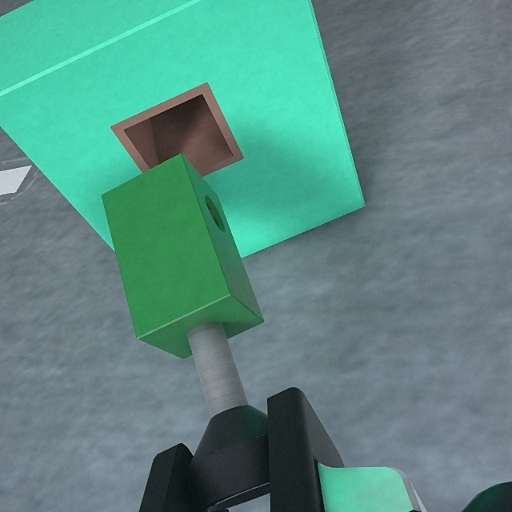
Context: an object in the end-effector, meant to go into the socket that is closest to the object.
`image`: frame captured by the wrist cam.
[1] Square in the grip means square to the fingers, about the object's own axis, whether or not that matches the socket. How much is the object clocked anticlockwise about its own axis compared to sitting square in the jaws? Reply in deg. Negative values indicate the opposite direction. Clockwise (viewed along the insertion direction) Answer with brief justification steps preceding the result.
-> Across its leading end, its midline runs from (124, 214) to (201, 175)
Square in the fingers, that would run from (125, 214) to (200, 174)
So it's rolled about 1° clockwise
Answer: -1
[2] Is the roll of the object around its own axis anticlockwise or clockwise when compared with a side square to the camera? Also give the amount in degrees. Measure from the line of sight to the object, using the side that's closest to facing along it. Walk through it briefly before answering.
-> Across its leading end, its midline runs from (124, 214) to (201, 175)
Square to the camera, that would run from (119, 207) to (204, 182)
So it's rolled about 18° anticlockwise
Answer: anticlockwise, 18 deg
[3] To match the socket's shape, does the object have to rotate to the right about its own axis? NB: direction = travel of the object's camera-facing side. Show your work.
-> Across its leading end, its midline runs from (124, 214) to (201, 175)
Matched to the socket, that would run from (123, 212) to (202, 176)
So it's rolled about 4° to the left
Answer: yes
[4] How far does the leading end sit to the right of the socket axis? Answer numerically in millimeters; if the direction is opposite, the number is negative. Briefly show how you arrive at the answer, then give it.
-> Leading end at (162, 194), socket at (181, 143)
Gap along the axis ≈ 19.2 mm
Pushed straight in, it lands at (153, 148)
Its miss has a component of 27.8 px to the left
Scale that way ≈ 3.68 px/mm
Offset = 27.8 / 3.68 = 7.6 mm
Answer: -7.6
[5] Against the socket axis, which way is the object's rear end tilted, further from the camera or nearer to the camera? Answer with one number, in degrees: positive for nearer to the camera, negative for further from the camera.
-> -12
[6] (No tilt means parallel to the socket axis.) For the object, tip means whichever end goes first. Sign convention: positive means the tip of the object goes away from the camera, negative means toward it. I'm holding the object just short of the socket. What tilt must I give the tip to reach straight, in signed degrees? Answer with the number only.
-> 12
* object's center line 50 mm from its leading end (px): (221, 381)
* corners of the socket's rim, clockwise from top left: (123, 129), (202, 93), (233, 155), (162, 187)
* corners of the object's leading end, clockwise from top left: (100, 194), (181, 151), (217, 195), (146, 231)
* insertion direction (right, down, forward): [-0.24, -0.73, 0.64]
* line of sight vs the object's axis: 54 deg
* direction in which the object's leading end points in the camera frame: [-0.32, -0.83, 0.46]
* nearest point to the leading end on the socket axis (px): (192, 189)
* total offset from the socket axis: 7.6 mm
